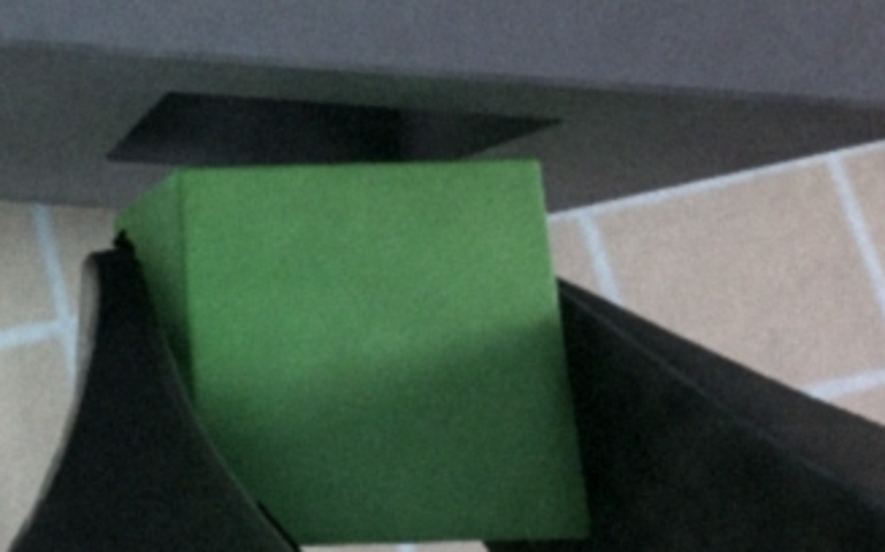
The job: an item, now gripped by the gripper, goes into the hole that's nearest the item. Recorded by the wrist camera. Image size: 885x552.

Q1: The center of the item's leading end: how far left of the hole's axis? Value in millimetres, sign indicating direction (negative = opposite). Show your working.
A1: Leading end at (296, 190), hole at (298, 143)
Gap along the axis ≈ 6.7 mm
Pushed straight in, it lands at (297, 130)
Its miss has a component of 1.4 px left
Scale that way ≈ 9.36 px/mm
Offset = 1.4 / 9.36 = 0.1 mm
Answer: 0.1

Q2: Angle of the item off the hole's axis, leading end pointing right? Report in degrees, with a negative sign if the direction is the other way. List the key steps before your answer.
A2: Leading end at (296, 190)
30 mm back along its center line: (322, 475)
If it were straight, that would be at (292, 474)
The difference has a component of 31.0 px right
At about 10.29 px/mm, that's 31.0 / 10.29 = 3.0 mm
Its tail end leans asin(3.0 / 30) = 6° that way, so its leading end points left
Answer: -6

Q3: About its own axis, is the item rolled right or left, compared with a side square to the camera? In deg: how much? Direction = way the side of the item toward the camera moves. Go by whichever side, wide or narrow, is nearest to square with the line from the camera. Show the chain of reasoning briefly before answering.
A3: Across its leading end, its midline runs from (137, 194) to (454, 185)
Square to the camera, that would run from (136, 202) to (472, 176)
So it's rolled about 19° right
Answer: right, 19°

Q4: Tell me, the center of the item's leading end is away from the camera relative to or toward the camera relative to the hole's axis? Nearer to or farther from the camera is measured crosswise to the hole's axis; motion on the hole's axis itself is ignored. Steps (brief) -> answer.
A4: Leading end at (296, 190), hole at (298, 143)
Gap along the axis ≈ 6.7 mm
Pushed straight in, it lands at (297, 130)
Its miss has a component of 13.3 px toward the camera
Scale that way ≈ 1.88 px/mm
Offset = 13.3 / 1.88 = 7.1 mm
Answer: toward
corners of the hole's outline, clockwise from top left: (164, 90), (568, 119), (397, 182), (102, 160)
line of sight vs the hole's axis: 78°
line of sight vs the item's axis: 82°
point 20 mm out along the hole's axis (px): (295, 316)
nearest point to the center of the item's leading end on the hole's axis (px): (297, 200)
